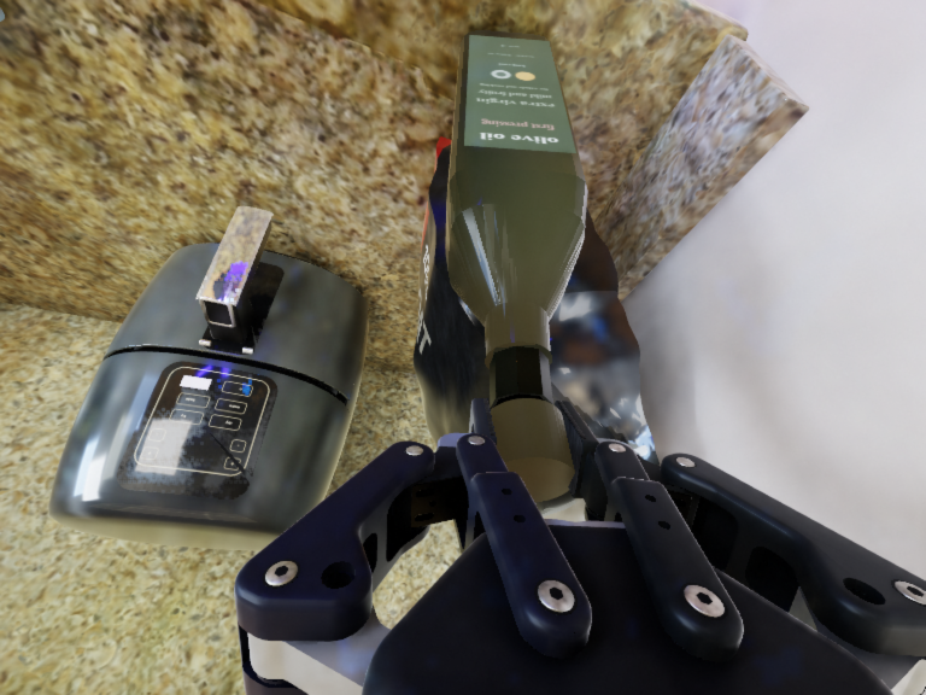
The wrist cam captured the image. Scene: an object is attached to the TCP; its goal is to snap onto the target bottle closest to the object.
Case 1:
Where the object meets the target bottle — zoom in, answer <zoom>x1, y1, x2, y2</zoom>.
<zoom>430, 330, 610, 510</zoom>
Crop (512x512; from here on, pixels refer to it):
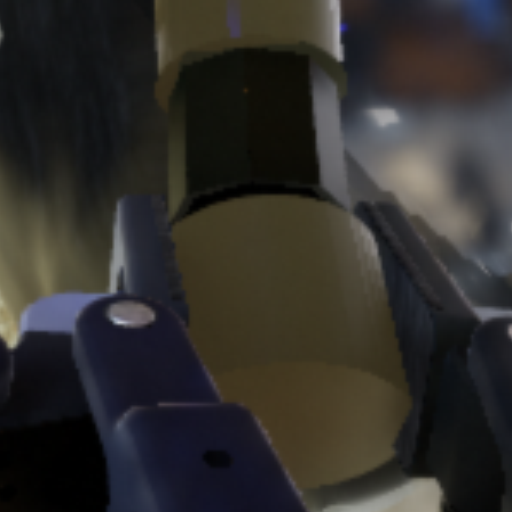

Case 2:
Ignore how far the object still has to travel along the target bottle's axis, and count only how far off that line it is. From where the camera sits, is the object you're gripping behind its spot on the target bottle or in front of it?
In front

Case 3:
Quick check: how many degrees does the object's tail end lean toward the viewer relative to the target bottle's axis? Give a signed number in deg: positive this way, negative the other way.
12.8

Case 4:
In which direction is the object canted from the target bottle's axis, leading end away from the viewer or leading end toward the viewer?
Away

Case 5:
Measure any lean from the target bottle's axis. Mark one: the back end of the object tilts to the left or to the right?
right

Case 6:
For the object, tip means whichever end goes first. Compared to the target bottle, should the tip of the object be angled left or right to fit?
Right.

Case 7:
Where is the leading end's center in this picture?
[262, 264]

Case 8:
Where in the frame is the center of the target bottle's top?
[259, 218]

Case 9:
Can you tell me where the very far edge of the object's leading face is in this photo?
[267, 327]

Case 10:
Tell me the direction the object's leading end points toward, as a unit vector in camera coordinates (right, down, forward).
[0.00, -0.68, 0.73]

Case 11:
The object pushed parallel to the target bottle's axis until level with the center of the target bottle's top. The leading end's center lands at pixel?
[258, 206]
